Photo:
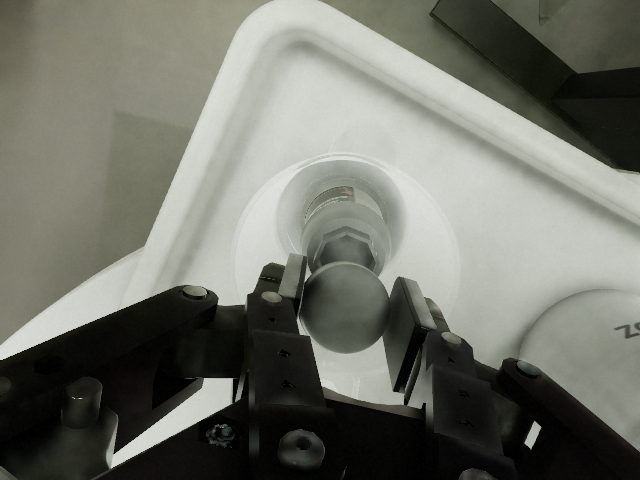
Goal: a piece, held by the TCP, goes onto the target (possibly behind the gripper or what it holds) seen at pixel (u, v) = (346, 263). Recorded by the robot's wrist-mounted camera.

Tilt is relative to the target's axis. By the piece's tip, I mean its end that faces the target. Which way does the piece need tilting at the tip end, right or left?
Right
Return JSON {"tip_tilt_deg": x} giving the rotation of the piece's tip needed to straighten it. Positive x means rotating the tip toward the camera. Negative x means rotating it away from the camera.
{"tip_tilt_deg": 20}
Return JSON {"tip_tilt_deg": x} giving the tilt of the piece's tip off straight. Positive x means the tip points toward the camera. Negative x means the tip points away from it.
{"tip_tilt_deg": -20}
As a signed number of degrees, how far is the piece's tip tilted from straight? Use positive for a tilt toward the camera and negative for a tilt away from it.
-20°
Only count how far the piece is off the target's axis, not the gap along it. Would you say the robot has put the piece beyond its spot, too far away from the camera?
Yes
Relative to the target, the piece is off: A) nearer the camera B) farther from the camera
B
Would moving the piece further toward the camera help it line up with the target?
Yes
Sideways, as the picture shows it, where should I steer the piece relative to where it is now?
Further right
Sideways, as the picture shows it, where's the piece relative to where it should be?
Too far left
